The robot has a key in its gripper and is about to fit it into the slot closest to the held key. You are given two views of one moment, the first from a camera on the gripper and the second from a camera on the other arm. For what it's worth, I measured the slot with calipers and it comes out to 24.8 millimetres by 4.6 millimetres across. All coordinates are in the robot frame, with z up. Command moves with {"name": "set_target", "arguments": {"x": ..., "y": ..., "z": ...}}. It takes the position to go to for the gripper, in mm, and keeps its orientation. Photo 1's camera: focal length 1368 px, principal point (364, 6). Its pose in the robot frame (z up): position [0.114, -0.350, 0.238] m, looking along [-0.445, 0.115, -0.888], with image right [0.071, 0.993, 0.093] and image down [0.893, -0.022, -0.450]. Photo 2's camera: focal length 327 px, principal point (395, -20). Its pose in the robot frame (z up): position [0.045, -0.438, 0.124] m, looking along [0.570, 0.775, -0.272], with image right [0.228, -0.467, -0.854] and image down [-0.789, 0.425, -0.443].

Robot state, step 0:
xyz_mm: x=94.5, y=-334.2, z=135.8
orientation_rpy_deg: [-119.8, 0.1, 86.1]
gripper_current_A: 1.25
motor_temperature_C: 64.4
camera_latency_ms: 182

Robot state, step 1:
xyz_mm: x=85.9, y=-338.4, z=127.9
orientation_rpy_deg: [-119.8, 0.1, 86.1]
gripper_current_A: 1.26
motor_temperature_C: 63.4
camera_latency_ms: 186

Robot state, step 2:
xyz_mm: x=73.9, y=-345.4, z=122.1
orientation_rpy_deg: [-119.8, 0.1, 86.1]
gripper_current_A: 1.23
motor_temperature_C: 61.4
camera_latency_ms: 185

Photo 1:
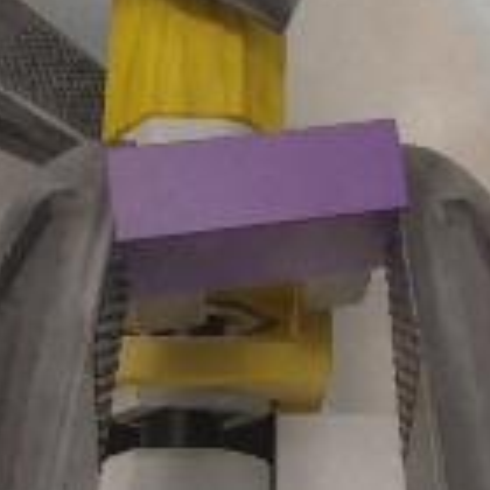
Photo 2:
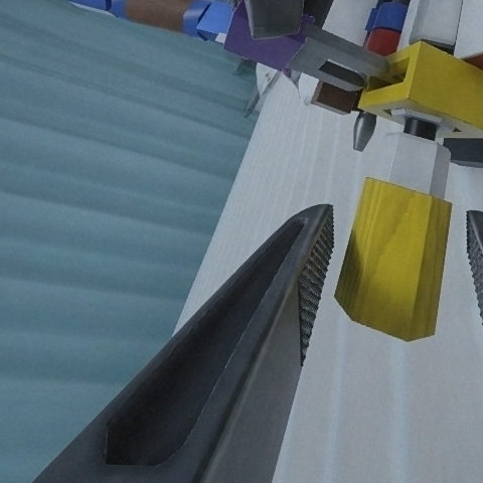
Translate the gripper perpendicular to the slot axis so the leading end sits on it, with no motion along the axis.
{"name": "set_target", "arguments": {"x": 73.7, "y": -352.3, "z": 122.1}}

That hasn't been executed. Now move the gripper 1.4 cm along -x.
{"name": "set_target", "arguments": {"x": 59.9, "y": -345.4, "z": 122.1}}
